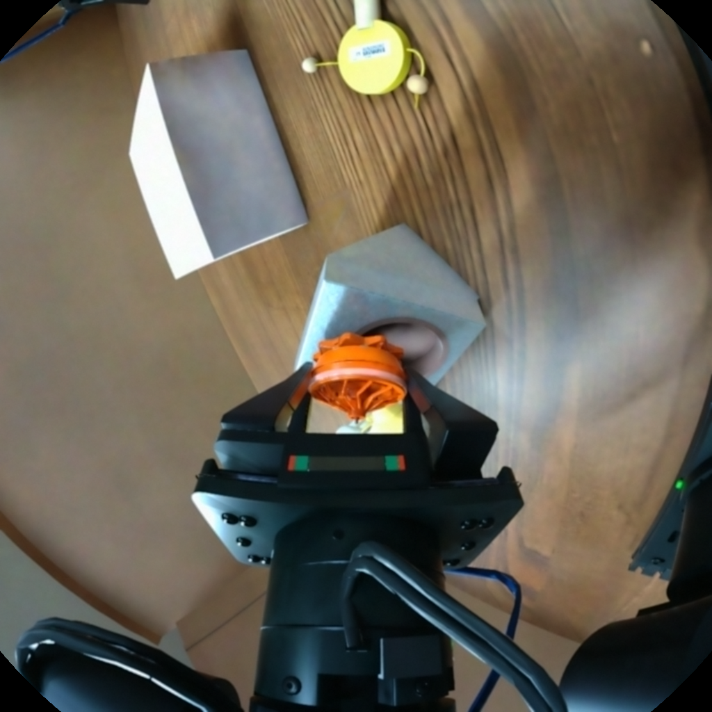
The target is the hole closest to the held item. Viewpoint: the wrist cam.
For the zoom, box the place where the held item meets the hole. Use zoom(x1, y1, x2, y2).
zoom(210, 170, 550, 510)
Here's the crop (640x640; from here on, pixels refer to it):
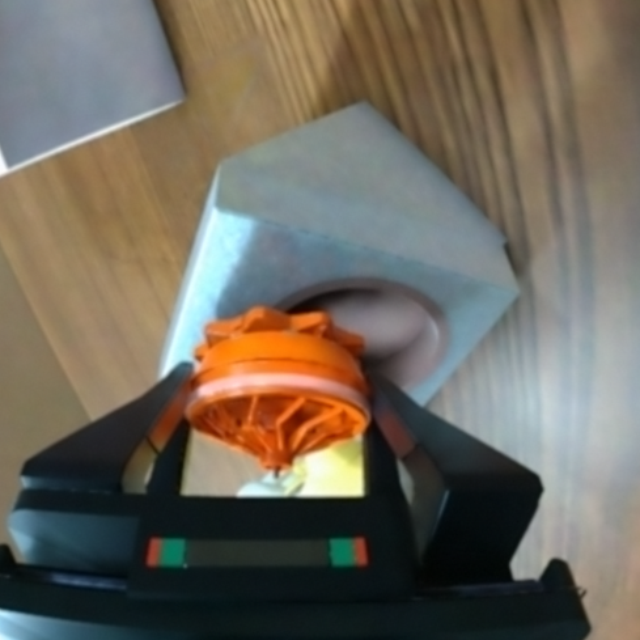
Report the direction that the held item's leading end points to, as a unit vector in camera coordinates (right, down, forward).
[0.03, -0.90, 0.44]
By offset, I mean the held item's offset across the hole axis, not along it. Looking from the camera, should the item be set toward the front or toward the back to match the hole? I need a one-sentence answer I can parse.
It should be set toward the back.
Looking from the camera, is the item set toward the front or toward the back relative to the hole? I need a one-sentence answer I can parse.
It is set toward the front.
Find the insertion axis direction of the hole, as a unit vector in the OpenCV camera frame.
[0.00, -0.77, 0.64]
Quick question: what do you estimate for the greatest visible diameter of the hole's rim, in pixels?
174 px
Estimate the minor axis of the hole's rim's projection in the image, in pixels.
111 px
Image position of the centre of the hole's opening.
(351, 350)
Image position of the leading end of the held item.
(279, 349)
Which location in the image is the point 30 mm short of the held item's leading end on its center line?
(277, 447)
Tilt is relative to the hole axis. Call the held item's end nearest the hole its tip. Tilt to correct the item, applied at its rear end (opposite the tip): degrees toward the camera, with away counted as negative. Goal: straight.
14°
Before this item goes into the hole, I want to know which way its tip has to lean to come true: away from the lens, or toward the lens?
Away from the lens
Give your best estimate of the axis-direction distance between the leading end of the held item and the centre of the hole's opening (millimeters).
8.2 mm
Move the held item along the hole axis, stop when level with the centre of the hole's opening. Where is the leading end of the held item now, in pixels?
(279, 328)
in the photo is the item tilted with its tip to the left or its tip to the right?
right
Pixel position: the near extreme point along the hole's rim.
(352, 287)
